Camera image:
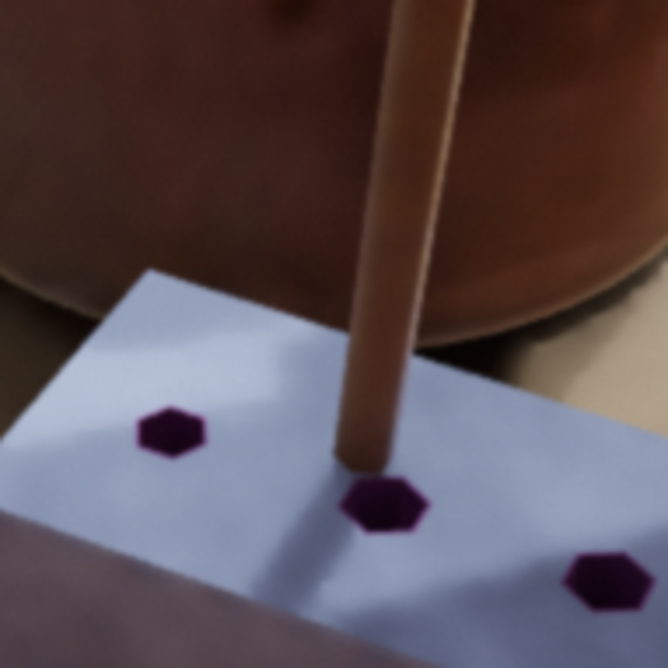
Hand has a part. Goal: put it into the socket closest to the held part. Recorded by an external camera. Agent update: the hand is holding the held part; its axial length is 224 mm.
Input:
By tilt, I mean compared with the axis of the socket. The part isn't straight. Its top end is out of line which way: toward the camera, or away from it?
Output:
away
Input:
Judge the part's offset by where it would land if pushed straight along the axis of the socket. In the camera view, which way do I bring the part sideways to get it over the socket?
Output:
To the right
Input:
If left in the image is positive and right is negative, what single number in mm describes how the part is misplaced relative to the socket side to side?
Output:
+1.9 mm
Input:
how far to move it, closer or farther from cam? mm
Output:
closer, 4.5 mm
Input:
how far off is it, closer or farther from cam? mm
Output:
farther, 4.5 mm
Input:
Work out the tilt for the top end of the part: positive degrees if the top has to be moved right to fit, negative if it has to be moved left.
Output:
-4°
